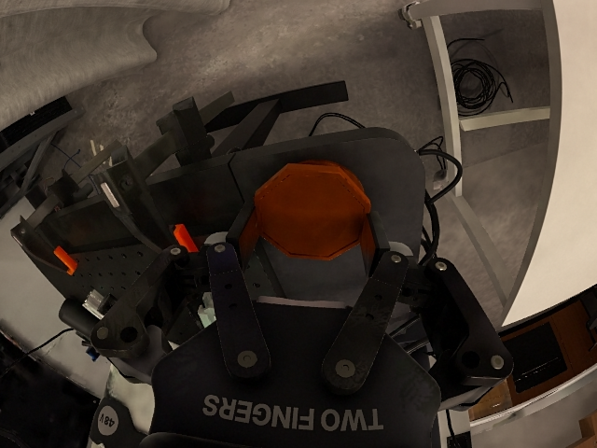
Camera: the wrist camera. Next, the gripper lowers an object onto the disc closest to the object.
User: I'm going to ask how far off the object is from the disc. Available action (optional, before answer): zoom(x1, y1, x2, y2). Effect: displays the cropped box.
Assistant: zoom(220, 40, 450, 270)
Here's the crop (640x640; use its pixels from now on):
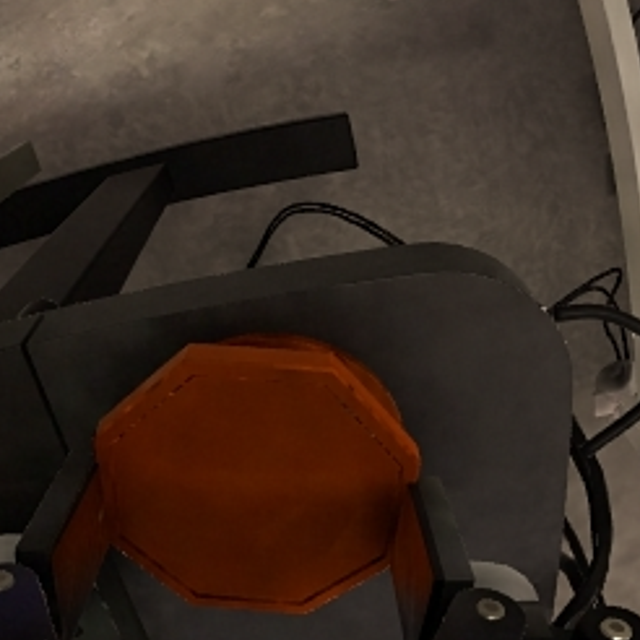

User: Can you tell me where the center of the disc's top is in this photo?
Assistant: [272, 461]

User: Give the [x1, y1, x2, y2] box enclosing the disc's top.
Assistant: [138, 341, 404, 560]

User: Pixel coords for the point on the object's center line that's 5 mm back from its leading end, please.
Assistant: [254, 497]

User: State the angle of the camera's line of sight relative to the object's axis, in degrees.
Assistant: 37°

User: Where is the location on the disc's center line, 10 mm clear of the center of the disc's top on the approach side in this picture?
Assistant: [271, 486]

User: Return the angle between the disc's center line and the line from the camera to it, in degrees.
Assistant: 35°

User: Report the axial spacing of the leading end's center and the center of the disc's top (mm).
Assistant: 25.2 mm

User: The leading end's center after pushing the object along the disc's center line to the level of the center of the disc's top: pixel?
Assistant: [259, 419]

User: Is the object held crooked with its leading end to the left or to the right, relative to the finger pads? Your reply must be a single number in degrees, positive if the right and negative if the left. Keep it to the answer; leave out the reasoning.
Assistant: 0

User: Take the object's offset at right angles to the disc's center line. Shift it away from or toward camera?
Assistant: Away

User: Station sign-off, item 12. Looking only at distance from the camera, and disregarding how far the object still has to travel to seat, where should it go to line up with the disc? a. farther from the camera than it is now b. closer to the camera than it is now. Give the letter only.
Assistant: a

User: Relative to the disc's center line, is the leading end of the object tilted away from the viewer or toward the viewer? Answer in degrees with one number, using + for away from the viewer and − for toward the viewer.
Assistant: 0

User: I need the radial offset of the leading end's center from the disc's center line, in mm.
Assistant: 12.7 mm
